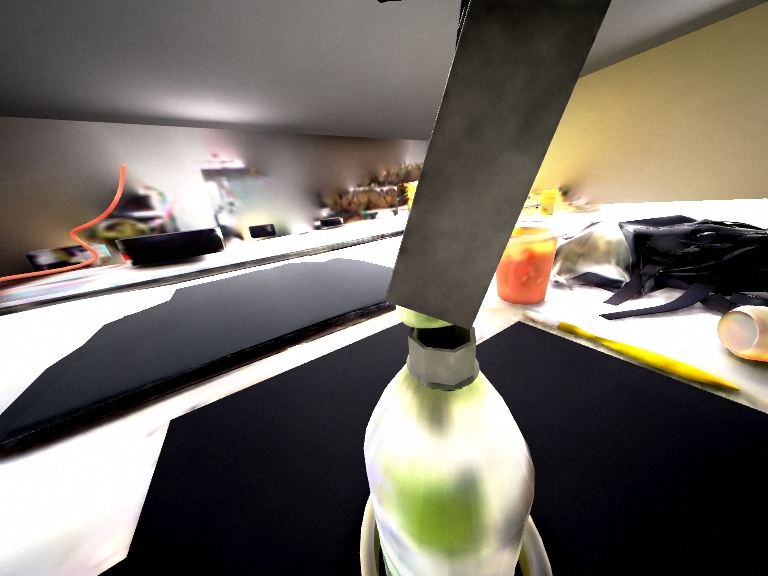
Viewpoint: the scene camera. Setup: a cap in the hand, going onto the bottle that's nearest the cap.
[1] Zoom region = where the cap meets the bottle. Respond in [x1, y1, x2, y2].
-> [370, 230, 500, 360]
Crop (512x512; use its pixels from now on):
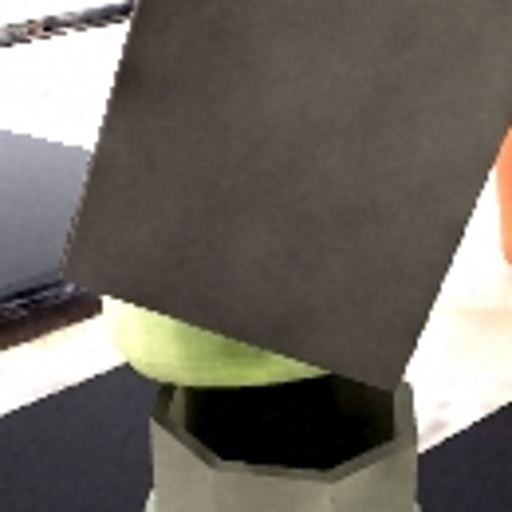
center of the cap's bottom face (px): (273, 333)
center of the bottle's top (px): (283, 400)
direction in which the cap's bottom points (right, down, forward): [0.21, 0.97, 0.13]
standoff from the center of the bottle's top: 5.2 mm
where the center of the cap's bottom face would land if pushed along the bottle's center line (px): (273, 383)
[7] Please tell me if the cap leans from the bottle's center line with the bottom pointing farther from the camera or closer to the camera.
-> closer
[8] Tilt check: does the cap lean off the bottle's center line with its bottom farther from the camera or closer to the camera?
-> closer
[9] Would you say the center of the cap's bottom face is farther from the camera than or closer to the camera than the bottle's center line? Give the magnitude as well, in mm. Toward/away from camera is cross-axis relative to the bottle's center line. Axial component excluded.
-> farther, 2.8 mm
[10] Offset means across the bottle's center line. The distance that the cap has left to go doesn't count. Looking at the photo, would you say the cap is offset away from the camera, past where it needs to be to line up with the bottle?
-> Yes
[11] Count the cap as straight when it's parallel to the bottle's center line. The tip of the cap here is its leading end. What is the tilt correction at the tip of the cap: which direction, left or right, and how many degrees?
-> Left, 10°
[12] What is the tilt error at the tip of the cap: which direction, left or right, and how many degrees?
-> Right, 10°
